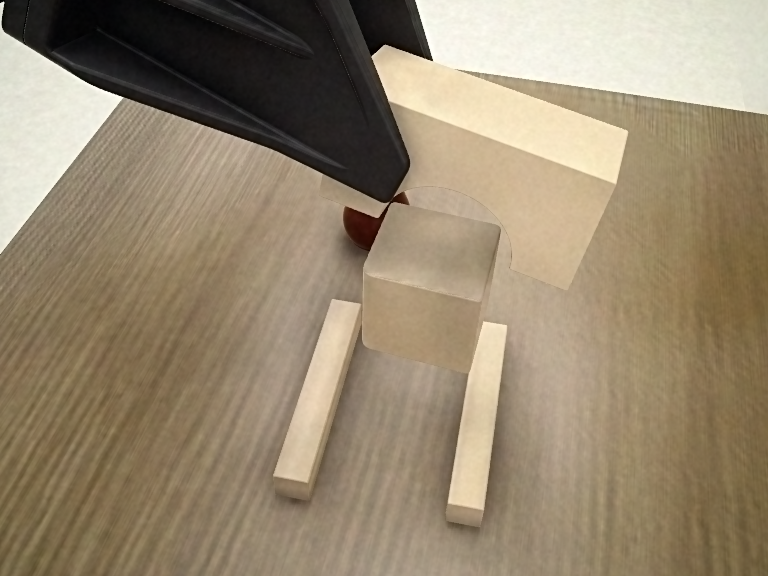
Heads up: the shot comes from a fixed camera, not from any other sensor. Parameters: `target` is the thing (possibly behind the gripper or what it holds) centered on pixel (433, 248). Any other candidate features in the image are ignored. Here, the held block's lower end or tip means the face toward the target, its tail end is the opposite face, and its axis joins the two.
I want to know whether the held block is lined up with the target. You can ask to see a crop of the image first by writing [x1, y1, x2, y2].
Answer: [130, 0, 600, 470]
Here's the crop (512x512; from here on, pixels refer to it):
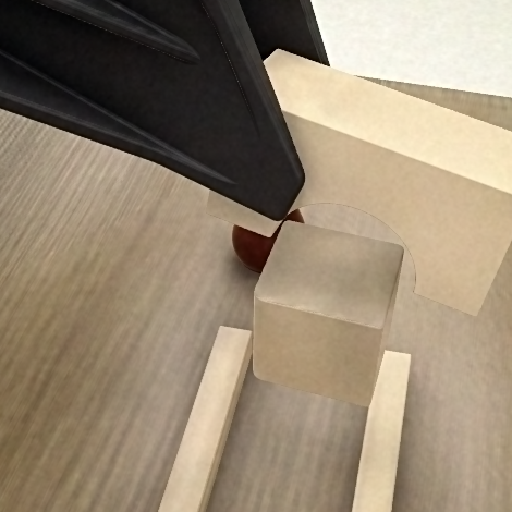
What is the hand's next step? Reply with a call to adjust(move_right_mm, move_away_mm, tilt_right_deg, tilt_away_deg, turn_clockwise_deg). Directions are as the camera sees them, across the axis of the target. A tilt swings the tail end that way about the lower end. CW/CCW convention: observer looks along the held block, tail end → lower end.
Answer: adjust(-4.5, -1.5, -10, -11, -3)
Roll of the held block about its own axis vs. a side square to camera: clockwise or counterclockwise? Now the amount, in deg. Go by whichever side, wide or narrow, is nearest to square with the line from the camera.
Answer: Clockwise, 5.5°
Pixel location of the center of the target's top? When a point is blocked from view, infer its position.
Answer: (330, 270)
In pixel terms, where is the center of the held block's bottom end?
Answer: (354, 233)
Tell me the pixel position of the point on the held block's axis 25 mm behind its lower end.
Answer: (387, 134)
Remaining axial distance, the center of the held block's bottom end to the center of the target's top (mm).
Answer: 11 mm
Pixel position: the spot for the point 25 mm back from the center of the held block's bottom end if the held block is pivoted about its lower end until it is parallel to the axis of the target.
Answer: (365, 142)
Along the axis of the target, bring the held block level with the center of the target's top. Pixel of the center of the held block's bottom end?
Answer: (350, 267)
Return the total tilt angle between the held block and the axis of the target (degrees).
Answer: 14.6°
